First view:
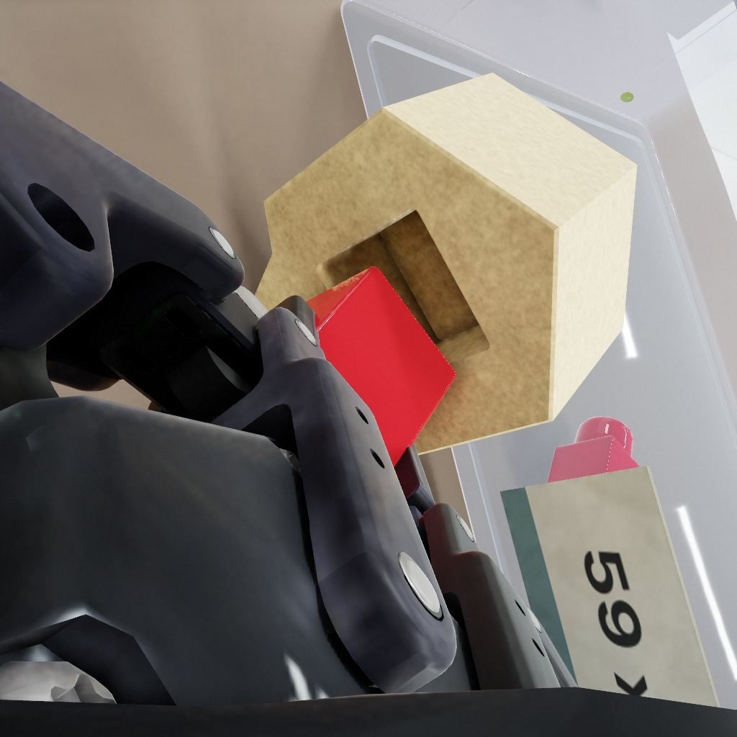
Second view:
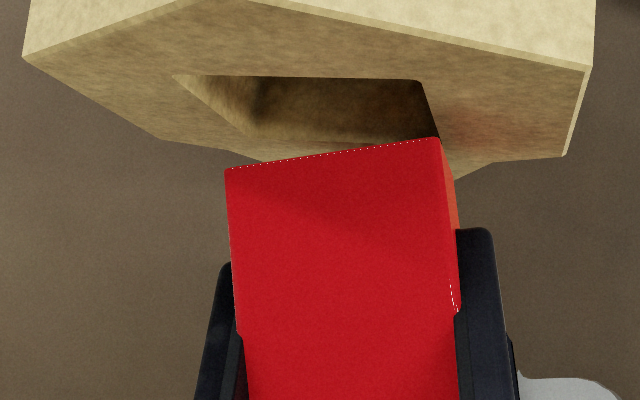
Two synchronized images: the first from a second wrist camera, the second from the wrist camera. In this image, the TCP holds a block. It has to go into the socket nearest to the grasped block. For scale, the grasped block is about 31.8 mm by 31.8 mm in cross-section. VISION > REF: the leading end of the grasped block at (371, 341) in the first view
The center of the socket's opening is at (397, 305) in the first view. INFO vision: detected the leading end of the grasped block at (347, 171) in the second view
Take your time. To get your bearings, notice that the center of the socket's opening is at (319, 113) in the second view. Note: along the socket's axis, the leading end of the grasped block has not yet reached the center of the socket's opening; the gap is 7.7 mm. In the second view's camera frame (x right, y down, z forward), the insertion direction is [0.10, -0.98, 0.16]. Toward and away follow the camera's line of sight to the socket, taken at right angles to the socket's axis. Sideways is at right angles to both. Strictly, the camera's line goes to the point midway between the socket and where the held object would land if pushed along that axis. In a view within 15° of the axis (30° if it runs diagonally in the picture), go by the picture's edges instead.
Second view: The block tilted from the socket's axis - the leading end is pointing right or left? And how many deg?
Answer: left, 12°
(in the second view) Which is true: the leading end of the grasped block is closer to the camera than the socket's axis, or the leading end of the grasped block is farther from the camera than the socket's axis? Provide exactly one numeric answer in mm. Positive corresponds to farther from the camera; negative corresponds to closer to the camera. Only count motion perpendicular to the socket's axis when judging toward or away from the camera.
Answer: 5
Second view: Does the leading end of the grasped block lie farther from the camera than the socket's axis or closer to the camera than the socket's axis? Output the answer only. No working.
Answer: farther
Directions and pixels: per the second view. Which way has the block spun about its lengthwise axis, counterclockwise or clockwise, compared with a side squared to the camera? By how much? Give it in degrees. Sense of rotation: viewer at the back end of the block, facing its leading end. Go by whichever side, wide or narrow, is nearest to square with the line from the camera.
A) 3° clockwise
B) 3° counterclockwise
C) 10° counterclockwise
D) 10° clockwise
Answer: C
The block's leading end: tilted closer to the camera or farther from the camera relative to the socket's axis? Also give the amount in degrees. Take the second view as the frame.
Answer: farther, 1°
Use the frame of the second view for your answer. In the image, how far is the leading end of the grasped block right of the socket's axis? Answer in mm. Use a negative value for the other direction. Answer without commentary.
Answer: 5
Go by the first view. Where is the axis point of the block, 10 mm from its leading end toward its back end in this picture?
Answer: (350, 366)
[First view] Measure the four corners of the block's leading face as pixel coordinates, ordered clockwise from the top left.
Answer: (291, 309), (375, 263), (459, 375), (368, 404)
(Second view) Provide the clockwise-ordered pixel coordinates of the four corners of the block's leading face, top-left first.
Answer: (220, 168), (438, 134), (452, 174), (280, 198)
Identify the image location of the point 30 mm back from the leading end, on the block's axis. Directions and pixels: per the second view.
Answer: (368, 360)
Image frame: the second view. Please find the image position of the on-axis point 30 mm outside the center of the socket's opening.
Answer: (299, 305)
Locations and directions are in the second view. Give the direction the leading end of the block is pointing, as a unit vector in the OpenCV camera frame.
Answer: [-0.10, -0.98, 0.16]
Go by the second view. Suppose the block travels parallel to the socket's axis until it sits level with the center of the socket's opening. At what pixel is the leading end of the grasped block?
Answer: (352, 125)
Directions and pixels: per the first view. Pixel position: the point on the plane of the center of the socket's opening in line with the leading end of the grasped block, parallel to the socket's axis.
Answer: (389, 327)
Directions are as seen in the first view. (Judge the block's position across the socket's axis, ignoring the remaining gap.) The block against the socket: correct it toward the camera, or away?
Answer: toward the camera
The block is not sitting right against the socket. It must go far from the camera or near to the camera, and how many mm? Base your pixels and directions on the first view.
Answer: Near to the camera, by 6 mm.
